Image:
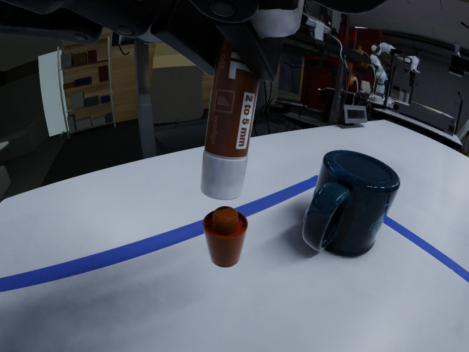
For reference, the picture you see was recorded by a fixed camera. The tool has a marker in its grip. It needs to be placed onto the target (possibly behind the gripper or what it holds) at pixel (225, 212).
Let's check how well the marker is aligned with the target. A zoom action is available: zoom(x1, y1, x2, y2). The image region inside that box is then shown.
zoom(150, 110, 300, 260)
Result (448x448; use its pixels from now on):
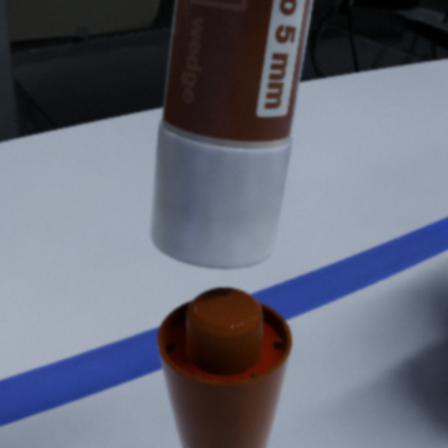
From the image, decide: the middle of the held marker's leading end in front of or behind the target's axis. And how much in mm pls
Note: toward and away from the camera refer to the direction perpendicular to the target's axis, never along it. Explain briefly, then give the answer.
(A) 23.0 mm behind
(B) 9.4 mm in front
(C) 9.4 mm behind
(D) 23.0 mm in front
Lower end at (211, 239), target at (224, 305)
Gap along the axis ≈ 4.4 mm
Pushed straight on, it lands at (211, 265)
Its miss has a component of 40.2 px away from the viewer
Scale that way ≈ 4.28 px/mm
Offset = 40.2 / 4.28 = 9.4 mm
Answer: C
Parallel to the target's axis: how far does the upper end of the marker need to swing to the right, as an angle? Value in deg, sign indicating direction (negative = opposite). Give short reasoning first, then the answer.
Lower end at (211, 239)
30 mm back along its center line: (240, 29)
If it were straight, that would be at (212, 32)
The difference has a component of 28.0 px to the right
At about 7.99 px/mm, that's 28.0 / 7.99 = 3.5 mm
Its upper end leans asin(3.5 / 30) = 7° that way, so its lower end points to the left
Answer: -7
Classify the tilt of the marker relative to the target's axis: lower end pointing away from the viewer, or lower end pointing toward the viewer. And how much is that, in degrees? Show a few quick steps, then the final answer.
If it were straight, the marker would be seen about 57° from end-on
It's seen about 64° from end-on
Its upper end leans 64 - 57 = 7° away from the viewer, so its lower end points toward the viewer
Answer: Toward, 7°
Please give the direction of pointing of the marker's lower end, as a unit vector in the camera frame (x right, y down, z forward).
[-0.14, 0.92, 0.36]
